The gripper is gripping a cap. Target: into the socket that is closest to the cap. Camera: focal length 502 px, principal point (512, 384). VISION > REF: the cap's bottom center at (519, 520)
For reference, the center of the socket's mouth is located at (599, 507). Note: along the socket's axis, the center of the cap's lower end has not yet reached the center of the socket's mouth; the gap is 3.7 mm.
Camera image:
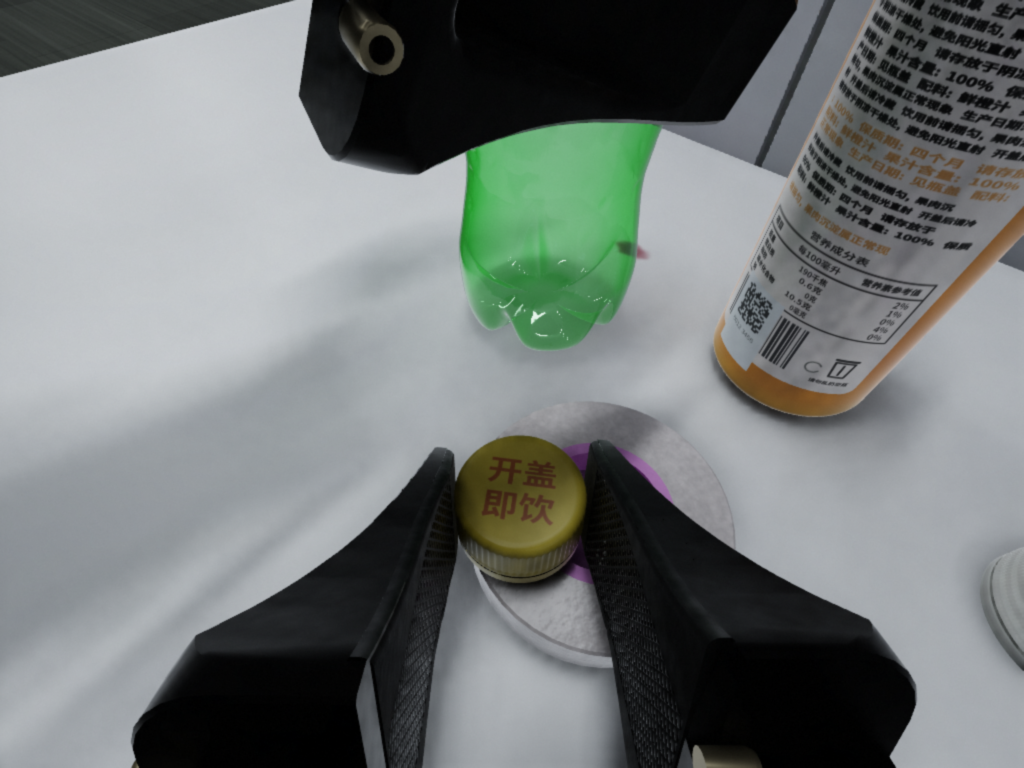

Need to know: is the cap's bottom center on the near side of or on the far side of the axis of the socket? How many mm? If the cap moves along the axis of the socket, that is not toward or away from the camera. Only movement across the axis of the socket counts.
10.3 mm to the near side
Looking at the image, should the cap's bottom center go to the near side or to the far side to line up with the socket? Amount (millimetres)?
10.3 mm to the far side
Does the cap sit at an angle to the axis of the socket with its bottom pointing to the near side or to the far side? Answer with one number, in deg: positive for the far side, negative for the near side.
-1
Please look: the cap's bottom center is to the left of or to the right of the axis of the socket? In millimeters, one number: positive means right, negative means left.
-19.0
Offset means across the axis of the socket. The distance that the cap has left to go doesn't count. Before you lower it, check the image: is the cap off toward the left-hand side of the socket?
Yes
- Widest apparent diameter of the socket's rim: 130 px
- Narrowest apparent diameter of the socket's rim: 114 px
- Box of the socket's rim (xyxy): [537, 452, 663, 572]
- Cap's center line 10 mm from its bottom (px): (519, 502)
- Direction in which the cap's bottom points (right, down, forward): [-0.01, 0.62, 0.78]
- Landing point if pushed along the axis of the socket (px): (518, 525)
